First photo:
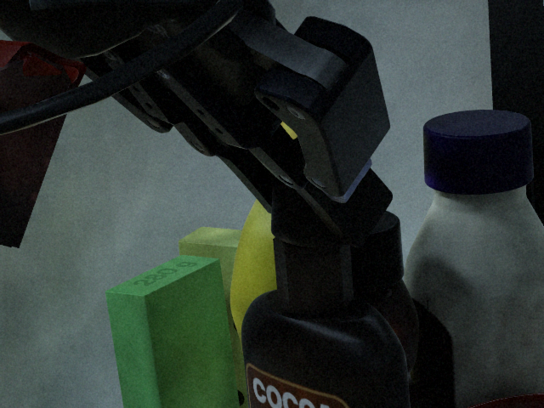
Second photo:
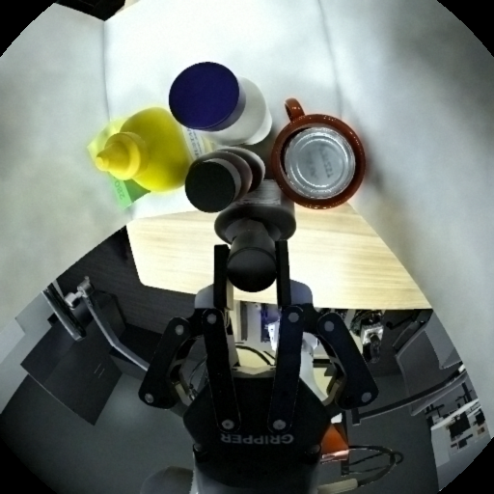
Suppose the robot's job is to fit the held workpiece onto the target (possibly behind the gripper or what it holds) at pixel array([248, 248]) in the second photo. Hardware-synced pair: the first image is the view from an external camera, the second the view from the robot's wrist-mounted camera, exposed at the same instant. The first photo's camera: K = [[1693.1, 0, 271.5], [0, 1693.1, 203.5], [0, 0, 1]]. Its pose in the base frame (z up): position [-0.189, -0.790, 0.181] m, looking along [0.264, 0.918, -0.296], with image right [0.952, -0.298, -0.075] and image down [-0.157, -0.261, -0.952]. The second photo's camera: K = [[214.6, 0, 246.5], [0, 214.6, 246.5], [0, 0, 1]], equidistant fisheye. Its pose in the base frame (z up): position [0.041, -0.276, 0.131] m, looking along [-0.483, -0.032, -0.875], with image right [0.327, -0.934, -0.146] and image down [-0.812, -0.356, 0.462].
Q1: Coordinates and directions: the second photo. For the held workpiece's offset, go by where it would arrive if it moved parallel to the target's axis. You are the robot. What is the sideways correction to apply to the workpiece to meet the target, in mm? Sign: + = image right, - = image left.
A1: -3.8 mm
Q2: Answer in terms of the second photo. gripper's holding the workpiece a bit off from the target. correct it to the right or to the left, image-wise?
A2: to the left
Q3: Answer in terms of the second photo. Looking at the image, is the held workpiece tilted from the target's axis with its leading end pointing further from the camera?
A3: Yes
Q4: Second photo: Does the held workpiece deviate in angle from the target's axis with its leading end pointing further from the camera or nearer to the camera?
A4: Further
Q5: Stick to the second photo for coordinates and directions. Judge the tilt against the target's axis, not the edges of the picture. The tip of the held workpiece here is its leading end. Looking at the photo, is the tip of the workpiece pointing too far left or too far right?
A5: It's pointing too far left.
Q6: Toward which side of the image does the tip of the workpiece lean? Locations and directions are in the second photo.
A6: Left
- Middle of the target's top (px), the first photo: (311, 235)
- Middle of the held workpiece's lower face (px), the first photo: (317, 232)
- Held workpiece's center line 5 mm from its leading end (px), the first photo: (317, 218)
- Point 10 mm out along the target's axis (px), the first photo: (309, 207)
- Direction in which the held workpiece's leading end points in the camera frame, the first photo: [-0.04, 0.94, 0.33]
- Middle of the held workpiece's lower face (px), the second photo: (253, 251)
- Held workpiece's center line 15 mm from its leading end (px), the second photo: (252, 261)
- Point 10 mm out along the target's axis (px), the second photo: (245, 256)
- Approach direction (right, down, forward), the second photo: [0.15, -0.46, 0.87]
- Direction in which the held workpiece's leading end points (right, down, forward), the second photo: [0.06, -0.40, 0.91]
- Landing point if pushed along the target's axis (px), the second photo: (253, 249)
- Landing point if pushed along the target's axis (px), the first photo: (317, 238)
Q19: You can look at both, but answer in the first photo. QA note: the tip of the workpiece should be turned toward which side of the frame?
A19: Right
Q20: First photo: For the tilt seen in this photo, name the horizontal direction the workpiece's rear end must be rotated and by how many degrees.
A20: Left, 6°
